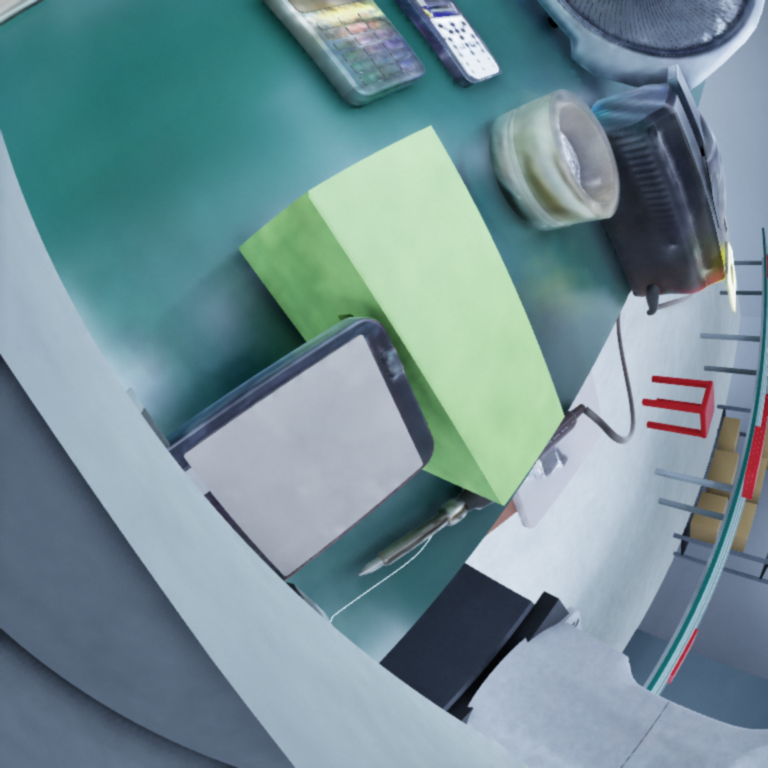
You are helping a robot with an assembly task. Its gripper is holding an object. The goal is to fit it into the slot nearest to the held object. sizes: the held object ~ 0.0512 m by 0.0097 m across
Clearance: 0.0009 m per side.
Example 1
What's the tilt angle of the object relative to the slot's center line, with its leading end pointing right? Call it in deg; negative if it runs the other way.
8

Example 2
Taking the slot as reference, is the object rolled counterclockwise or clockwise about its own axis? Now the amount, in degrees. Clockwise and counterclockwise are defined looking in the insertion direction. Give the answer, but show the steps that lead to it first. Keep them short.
Across its leading end, its midline runs from [374, 316] to [433, 450]
Matched to the slot, that would run from [373, 316] to [434, 450]
So it's rolled about 1° clockwise
Answer: clockwise, 1 degree

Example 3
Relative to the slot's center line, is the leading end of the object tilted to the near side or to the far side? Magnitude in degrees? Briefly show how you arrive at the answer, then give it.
If it were straight, the object would be seen about 68° from end-on
It's seen about 65° from end-on
Its back end leans 68 - 65 = 3° to the near side, so its leading end points to the far side
Answer: far side, 3 degrees

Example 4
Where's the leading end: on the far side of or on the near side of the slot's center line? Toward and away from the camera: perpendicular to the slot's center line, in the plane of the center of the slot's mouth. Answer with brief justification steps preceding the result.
Leading end at [406, 389], slot at [390, 380]
Gap along the axis ≈ 4.5 mm
Pushed straight in, it lands at [416, 378]
Its miss has a component of 19.5 px to the near side
Scale that way ≈ 1.26 px/mm
Offset = 19.5 / 1.26 = 15.5 mm
Answer: near side
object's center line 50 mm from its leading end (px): [257, 501]
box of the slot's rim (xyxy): [340, 314, 431, 432]
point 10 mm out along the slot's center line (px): [369, 402]
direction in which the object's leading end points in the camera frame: [0.74, -0.54, 0.39]
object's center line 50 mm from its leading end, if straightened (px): [278, 522]
